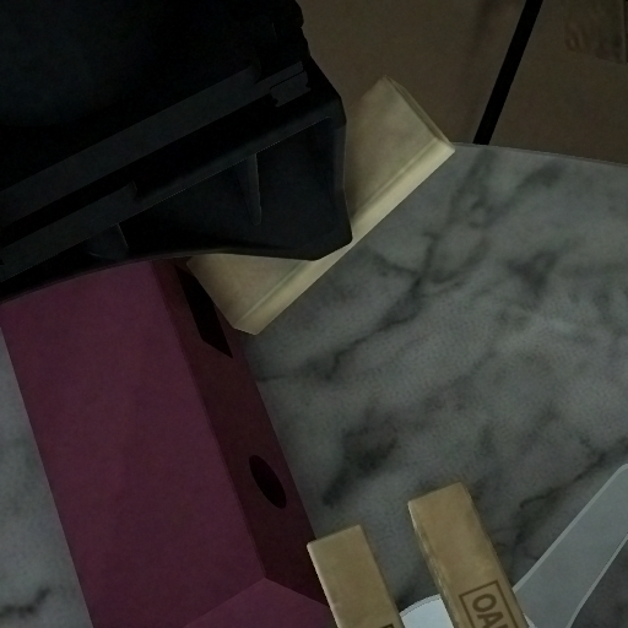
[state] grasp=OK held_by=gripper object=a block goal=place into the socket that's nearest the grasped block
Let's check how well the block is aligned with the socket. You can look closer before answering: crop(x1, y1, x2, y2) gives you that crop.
crop(110, 60, 500, 450)
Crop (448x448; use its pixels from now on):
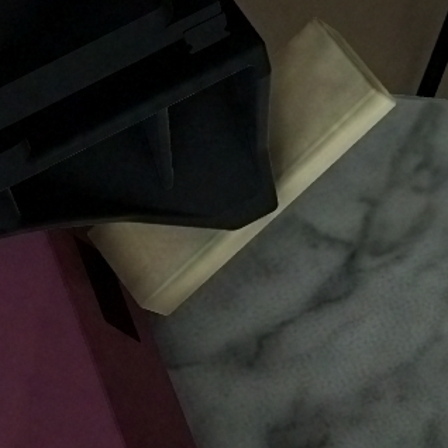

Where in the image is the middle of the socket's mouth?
(107, 288)

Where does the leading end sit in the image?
(125, 275)

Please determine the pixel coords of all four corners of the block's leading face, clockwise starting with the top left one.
(84, 232), (112, 243), (167, 318), (140, 309)

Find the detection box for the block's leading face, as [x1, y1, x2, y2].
[84, 232, 167, 318]

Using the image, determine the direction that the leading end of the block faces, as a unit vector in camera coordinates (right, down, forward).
[-0.72, 0.66, 0.22]

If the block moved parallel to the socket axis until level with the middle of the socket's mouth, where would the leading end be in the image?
(106, 288)

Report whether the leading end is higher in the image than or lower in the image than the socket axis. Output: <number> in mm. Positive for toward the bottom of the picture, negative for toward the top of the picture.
0

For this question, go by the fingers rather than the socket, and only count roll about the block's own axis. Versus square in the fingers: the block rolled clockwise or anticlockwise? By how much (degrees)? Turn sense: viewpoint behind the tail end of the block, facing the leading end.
14° anticlockwise

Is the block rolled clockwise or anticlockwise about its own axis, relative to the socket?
Anticlockwise

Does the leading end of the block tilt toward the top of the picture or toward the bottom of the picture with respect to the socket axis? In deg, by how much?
9° down
